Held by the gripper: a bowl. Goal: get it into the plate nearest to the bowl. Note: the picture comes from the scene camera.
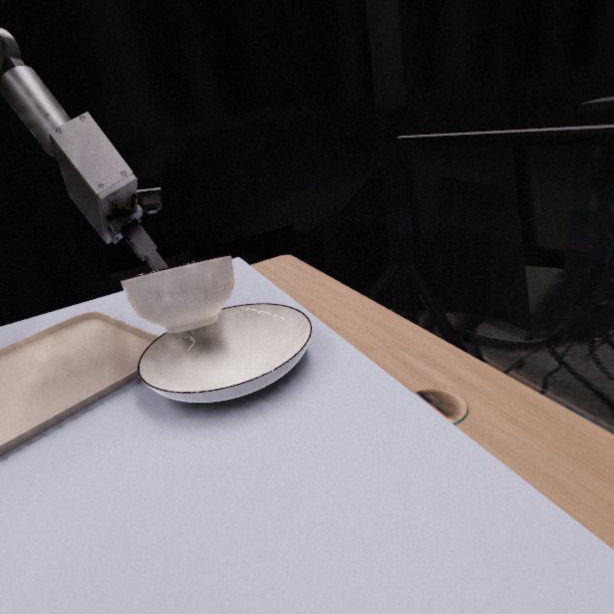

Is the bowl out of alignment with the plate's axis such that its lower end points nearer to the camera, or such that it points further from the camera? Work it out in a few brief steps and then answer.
If it were straight, the bowl would be seen about 68° from end-on
It's seen about 84° from end-on
Its tail end leans 84 - 68 = 16° further from the camera, so its lower end points nearer to the camera
=> Nearer
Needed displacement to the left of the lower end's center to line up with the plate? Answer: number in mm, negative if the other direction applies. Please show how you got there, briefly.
Lower end at (192, 326), plate at (224, 340)
Gap along the axis ≈ 10.1 mm
Pushed straight in, it lands at (195, 334)
Its miss has a component of 26.5 px to the left
Scale that way ≈ 0.96 px/mm
Offset = 26.5 / 0.96 = 27.6 mm
=> -27.6
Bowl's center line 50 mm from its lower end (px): (180, 281)
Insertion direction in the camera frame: [0.20, 0.88, 0.43]
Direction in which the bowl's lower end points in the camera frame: [0.23, 0.96, 0.16]
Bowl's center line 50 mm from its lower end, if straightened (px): (179, 283)
